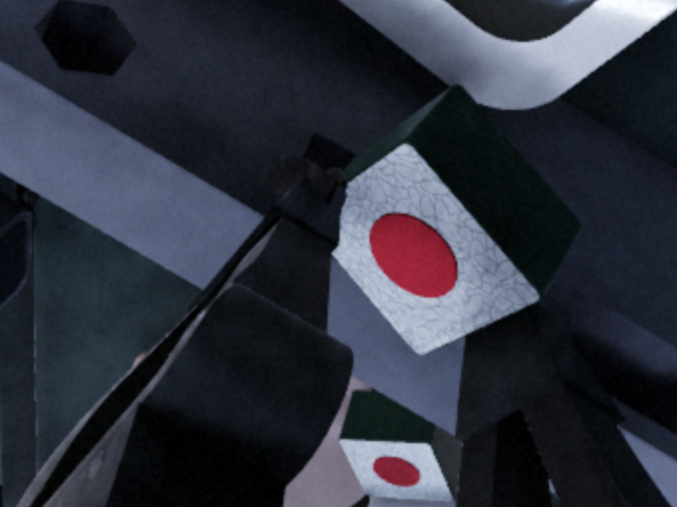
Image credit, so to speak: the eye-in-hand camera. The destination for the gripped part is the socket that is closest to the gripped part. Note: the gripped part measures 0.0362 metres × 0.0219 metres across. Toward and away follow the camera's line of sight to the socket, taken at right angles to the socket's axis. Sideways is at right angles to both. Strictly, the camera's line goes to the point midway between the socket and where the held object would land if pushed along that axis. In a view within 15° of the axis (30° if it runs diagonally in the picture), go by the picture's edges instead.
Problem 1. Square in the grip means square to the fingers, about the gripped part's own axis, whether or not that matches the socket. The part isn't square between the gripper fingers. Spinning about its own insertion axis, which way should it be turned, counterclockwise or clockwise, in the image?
counterclockwise
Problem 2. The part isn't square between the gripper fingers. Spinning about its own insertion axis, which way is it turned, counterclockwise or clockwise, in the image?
clockwise
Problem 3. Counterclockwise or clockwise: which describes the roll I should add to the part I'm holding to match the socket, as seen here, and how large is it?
Counterclockwise, 17°.
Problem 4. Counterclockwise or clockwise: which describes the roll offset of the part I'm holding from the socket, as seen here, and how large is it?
Clockwise, 17°.
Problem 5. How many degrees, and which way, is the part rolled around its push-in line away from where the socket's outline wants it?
17° clockwise.
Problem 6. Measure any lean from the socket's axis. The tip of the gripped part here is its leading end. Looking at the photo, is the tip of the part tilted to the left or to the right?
To the left.
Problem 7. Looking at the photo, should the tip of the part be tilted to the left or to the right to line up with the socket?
To the right.
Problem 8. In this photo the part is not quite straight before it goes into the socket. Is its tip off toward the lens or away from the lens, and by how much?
Away from the lens, 3°
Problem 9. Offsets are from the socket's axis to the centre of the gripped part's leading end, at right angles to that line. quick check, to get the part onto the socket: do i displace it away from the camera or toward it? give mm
away from the camera, 16.8 mm
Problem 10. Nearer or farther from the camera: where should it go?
farther
